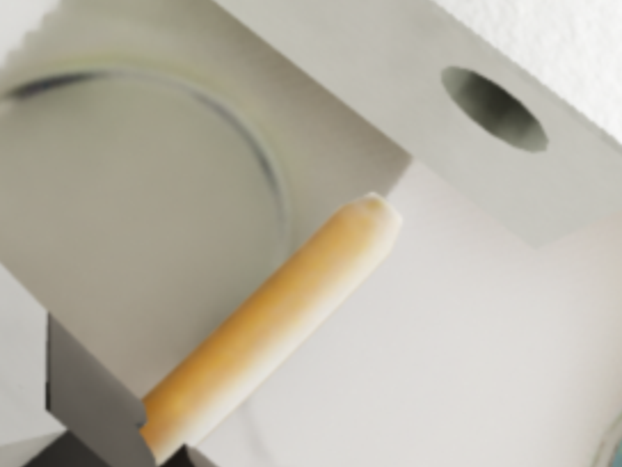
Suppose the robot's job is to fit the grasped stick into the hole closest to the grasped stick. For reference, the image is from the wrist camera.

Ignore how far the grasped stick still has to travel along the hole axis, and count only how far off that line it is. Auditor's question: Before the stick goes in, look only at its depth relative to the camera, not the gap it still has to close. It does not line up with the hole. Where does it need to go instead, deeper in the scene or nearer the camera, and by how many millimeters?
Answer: Nearer the camera, 1.9 mm
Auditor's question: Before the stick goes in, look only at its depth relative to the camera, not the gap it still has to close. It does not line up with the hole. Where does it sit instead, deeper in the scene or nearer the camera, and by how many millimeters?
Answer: Deeper in the scene, 1.9 mm
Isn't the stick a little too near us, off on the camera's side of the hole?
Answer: No
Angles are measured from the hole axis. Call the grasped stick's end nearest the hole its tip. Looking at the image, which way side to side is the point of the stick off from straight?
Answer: Right
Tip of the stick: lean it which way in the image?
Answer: Left
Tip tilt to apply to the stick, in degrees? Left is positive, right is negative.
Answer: +5°
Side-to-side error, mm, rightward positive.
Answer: -1.9 mm
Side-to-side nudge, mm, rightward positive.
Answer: 1.9 mm
